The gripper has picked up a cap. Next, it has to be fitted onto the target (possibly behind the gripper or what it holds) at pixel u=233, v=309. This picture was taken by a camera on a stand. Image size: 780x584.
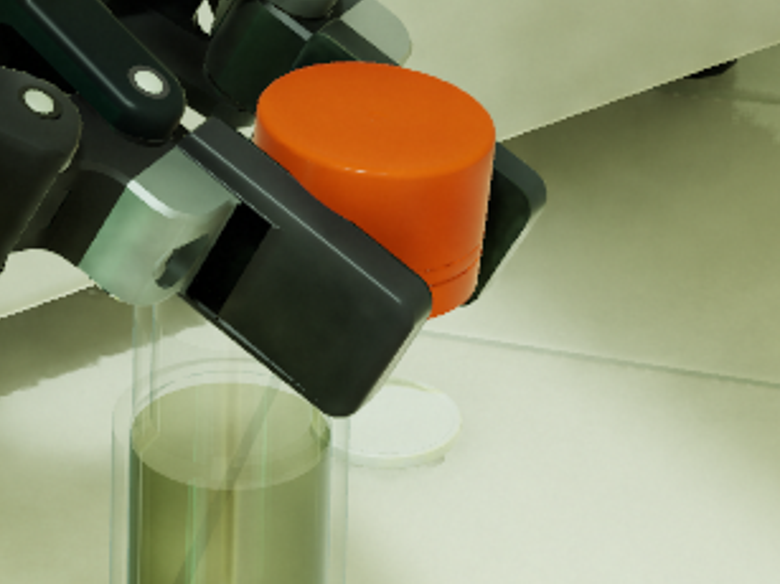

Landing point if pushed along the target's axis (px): (355, 305)
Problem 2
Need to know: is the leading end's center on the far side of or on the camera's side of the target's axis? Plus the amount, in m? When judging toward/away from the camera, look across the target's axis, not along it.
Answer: 0.002 m to the far side
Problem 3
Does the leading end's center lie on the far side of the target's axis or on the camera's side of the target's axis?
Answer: Far side
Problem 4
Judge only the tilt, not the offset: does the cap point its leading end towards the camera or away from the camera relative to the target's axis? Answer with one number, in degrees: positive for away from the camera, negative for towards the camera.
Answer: -1.2
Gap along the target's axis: 0.006 m
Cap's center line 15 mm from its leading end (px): (370, 166)
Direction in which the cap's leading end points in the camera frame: [-0.13, 0.89, 0.44]
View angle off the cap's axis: 60.9 degrees
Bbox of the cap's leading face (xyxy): [237, 207, 476, 327]
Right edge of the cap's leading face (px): (477, 278)
